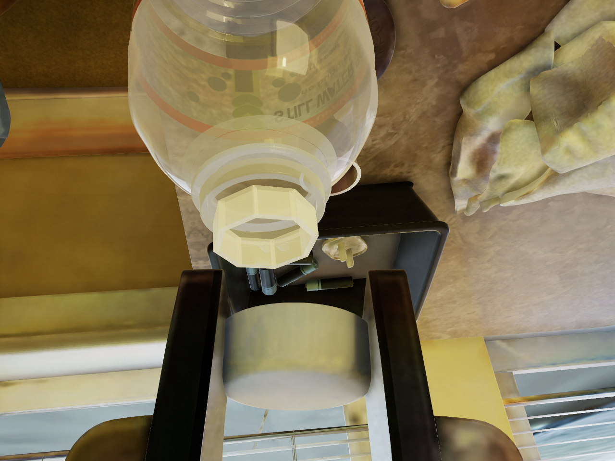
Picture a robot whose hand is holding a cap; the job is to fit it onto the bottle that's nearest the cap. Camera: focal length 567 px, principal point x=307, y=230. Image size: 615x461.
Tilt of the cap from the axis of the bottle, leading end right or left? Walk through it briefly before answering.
Leading end at x=295, y=333
10 mm back along its center line: x=294, y=387
If it were straight, that would be at x=300, y=386
The difference has a component of 5.4 px left
At about 5.69 px/mm, that's 5.4 / 5.69 = 0.9 mm
Its back end leans asin(0.9 / 10) = 5° that way, so its leading end points right
So: right
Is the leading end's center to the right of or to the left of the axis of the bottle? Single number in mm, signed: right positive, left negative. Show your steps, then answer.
Leading end at x=295, y=333, bottle at x=265, y=243
Gap along the axis ≈ 23.4 mm
Pushed straight on, it lands at x=285, y=228
Its miss has a component of 20.7 px right
Scale that way ≈ 4.74 px/mm
Offset = 20.7 / 4.74 = 4.4 mm
So: 4.4
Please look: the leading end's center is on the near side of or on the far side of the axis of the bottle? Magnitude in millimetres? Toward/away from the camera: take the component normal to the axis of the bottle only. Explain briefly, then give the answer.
Leading end at x=295, y=333, bottle at x=265, y=243
Gap along the axis ≈ 23.4 mm
Pushed straight on, it lands at x=285, y=228
Its miss has a component of 13.3 px to the near side
Scale that way ≈ 2.54 px/mm
Offset = 13.3 / 2.54 = 5.2 mm
So: 5.2 mm to the near side
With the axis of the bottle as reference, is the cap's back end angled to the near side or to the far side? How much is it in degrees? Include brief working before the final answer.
Leading end at x=295, y=333
10 mm back along its center line: x=294, y=387
If it were straight, that would be at x=300, y=386
The difference has a component of 0.2 px to the far side
At about 1.78 px/mm, that's 0.2 / 1.78 = 0.1 mm
Its back end leans asin(0.1 / 10) = 1° that way, so its leading end points to the near side
So: 1° to the far side
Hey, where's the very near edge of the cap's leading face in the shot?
x=293, y=301
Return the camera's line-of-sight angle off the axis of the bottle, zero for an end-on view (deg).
58
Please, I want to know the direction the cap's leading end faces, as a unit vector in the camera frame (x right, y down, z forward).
[0.00, -0.84, 0.54]
